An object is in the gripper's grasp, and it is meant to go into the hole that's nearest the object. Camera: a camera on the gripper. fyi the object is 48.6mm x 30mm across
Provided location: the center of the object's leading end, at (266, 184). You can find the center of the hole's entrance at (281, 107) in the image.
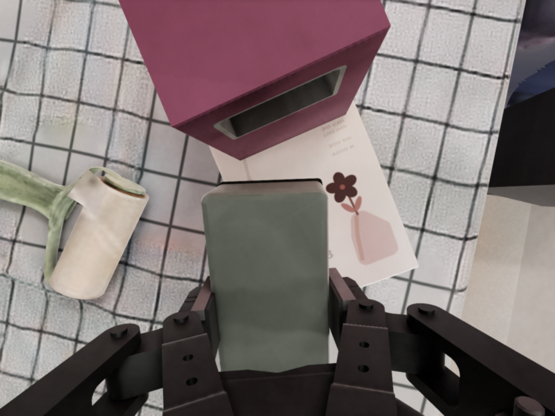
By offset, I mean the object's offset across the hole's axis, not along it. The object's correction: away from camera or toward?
Away from the camera.
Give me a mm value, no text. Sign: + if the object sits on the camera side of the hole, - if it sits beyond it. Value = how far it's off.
2.8
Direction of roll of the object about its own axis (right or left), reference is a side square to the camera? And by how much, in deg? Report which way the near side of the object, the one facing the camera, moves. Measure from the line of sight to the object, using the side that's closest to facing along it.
7° left
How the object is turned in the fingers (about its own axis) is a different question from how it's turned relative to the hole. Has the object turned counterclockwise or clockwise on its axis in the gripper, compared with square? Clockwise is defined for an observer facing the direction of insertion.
Counterclockwise
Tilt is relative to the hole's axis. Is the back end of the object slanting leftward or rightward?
It slants leftward.
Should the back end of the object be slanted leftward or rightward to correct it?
It should be slanted rightward.
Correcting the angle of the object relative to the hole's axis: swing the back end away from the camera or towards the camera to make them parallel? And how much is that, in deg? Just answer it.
14° towards
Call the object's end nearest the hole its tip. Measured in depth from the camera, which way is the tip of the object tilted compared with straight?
Toward the camera
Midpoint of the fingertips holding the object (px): (273, 294)
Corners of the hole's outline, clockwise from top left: (217, 123), (341, 67), (333, 94), (236, 138)
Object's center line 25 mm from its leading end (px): (269, 241)
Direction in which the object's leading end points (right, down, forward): [-0.05, -0.97, -0.26]
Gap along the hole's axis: 27.4 mm
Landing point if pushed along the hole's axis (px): (240, 123)
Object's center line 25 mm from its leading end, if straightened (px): (289, 240)
